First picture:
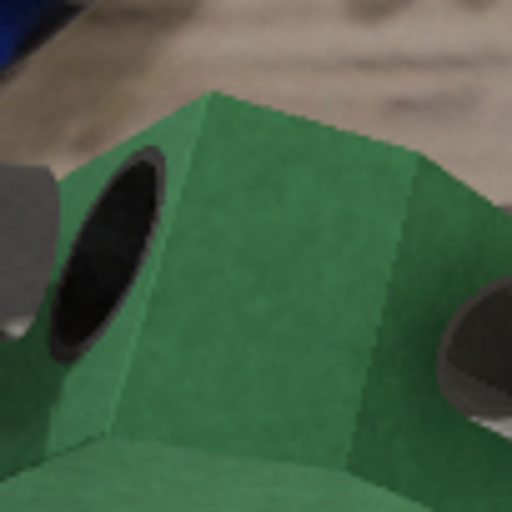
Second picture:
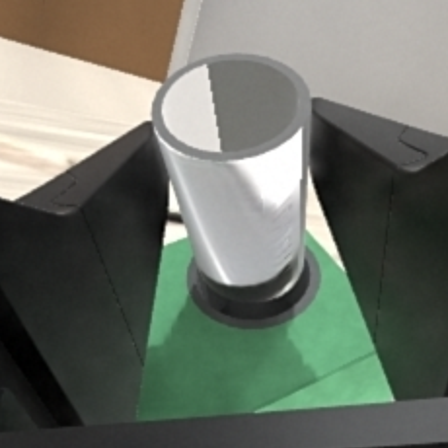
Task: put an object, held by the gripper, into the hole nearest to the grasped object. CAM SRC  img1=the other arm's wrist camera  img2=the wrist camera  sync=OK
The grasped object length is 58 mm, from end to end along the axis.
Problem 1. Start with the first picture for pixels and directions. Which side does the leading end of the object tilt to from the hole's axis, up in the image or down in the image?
up

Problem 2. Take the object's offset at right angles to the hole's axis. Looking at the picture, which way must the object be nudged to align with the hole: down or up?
Up
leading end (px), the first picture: (29, 251)
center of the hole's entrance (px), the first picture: (106, 252)
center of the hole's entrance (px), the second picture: (251, 272)
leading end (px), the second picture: (248, 254)
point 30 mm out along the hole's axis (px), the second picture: (242, 201)
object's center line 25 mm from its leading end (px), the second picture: (241, 203)
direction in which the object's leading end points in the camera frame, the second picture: [0.14, 0.59, 0.80]
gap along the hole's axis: 11.4 mm
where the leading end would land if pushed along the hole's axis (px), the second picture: (252, 278)
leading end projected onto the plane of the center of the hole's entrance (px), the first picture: (100, 267)

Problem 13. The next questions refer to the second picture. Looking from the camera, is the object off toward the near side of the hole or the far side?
Near side

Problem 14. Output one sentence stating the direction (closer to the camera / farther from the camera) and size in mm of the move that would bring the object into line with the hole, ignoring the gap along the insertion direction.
Move it 3.0 mm farther from the camera.
